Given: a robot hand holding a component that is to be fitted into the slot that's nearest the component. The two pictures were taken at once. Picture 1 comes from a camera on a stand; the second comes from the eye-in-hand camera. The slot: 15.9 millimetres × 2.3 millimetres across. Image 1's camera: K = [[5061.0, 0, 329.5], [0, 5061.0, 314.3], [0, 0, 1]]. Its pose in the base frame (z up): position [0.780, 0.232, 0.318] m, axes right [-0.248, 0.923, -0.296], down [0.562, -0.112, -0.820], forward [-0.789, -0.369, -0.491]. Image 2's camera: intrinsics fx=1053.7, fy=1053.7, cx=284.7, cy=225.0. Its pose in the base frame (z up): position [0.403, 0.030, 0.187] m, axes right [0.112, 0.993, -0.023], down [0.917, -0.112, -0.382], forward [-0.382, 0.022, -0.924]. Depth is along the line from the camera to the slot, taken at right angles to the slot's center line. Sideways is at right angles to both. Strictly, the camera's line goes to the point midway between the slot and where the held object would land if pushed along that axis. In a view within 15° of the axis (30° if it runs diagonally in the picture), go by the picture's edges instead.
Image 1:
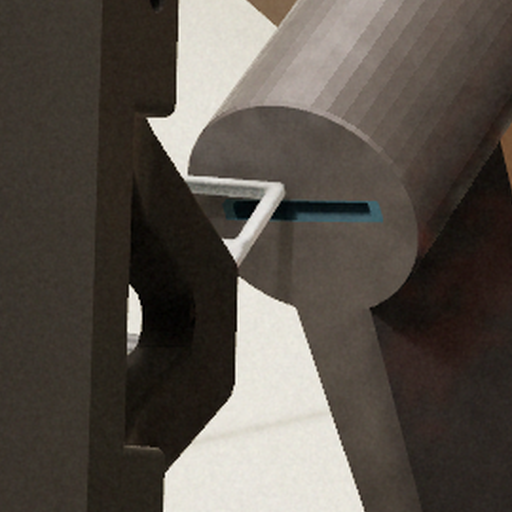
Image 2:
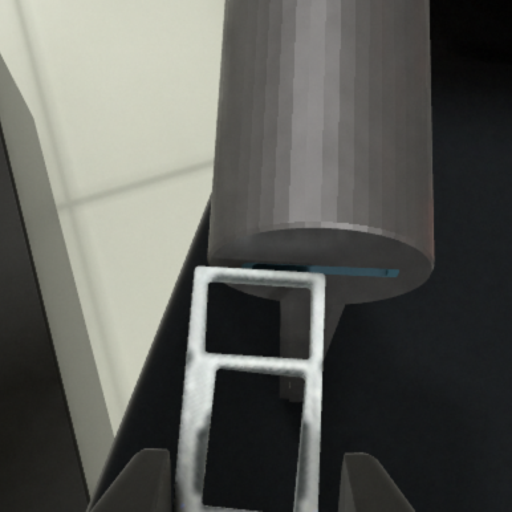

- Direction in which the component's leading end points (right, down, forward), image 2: [0.04, -0.93, 0.35]
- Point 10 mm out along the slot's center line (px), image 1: (264, 265)
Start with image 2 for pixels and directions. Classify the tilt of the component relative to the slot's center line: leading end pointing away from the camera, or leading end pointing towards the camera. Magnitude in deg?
Towards, 1.7 deg
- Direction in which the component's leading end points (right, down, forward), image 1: [0.37, -0.60, 0.71]
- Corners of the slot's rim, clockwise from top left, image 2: (252, 263), (389, 269), (386, 276), (252, 270)
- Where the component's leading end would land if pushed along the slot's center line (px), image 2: (261, 252)
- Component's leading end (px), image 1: (221, 181)
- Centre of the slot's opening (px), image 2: (320, 269)
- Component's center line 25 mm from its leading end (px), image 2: (249, 499)
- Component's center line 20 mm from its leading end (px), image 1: (144, 296)
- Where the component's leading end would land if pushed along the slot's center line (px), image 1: (229, 170)
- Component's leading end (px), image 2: (260, 269)
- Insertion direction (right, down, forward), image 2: [0.04, -0.92, 0.38]
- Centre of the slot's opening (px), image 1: (301, 210)
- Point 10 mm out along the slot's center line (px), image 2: (318, 352)
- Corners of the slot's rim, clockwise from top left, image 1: (231, 200), (367, 202), (373, 221), (236, 219)
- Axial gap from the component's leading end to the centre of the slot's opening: 2.1 mm
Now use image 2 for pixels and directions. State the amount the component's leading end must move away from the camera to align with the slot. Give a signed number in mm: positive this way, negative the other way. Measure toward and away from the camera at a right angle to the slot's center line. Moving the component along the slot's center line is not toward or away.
5.2
